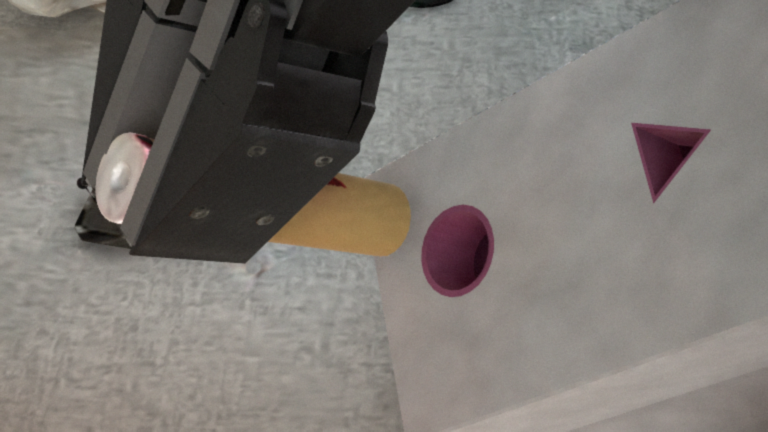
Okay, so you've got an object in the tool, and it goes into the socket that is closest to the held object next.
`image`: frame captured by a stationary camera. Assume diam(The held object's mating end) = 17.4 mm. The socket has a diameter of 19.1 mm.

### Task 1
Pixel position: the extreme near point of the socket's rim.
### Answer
(487, 258)

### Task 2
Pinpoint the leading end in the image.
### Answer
(385, 219)

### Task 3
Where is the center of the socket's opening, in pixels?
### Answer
(456, 250)

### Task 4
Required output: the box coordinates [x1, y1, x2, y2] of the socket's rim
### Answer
[426, 211, 488, 290]

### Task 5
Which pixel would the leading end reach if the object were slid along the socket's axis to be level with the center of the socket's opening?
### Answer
(429, 231)

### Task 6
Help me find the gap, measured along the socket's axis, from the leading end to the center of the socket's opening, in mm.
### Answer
16

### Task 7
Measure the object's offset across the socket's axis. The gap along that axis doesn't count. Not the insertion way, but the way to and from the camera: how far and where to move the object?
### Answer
10 mm closer to the camera

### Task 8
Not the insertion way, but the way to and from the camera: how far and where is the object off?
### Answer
10 mm too far from the camera

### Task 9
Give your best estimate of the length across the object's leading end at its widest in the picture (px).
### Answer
74

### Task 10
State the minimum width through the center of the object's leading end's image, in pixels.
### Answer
51

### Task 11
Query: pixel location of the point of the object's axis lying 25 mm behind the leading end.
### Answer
(303, 206)

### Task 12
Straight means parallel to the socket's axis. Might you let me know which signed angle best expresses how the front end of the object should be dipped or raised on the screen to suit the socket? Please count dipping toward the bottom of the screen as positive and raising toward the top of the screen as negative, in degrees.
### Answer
+3°

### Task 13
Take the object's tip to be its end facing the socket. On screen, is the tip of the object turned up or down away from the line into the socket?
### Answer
up

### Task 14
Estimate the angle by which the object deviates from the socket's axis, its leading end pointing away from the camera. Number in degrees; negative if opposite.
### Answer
-1

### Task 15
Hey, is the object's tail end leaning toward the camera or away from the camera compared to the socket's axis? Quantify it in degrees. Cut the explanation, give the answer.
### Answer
1 degree away

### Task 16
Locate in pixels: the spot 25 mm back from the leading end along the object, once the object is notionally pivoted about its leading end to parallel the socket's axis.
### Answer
(306, 200)

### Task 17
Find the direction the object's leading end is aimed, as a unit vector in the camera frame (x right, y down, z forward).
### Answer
[0.71, 0.12, 0.69]

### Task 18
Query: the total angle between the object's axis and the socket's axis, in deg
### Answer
4
